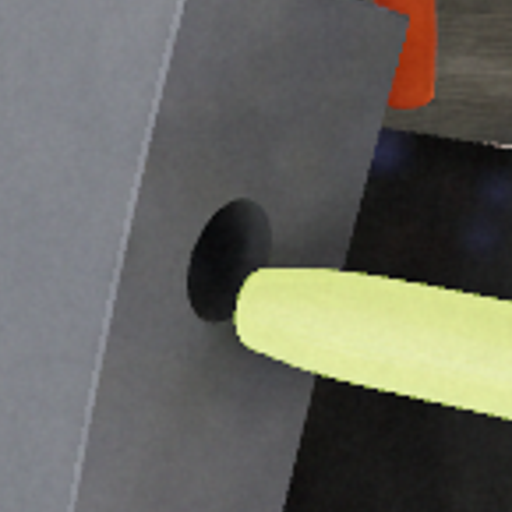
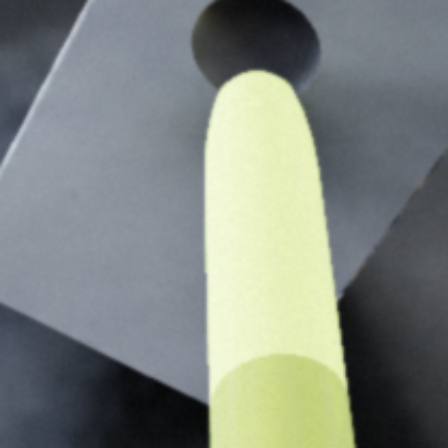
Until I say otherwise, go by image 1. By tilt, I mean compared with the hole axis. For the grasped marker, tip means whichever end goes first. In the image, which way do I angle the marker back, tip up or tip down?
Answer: Tip up

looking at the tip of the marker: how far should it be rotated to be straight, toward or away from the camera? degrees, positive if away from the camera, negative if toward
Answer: +9°

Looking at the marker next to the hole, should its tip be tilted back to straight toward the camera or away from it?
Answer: Its tip should be tilted back away from the camera.

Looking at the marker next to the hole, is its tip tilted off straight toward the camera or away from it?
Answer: Its tip is tilted off toward the camera.

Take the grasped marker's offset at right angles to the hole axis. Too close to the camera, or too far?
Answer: Too far.

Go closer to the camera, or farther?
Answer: Closer.

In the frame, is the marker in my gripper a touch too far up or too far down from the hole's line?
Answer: down
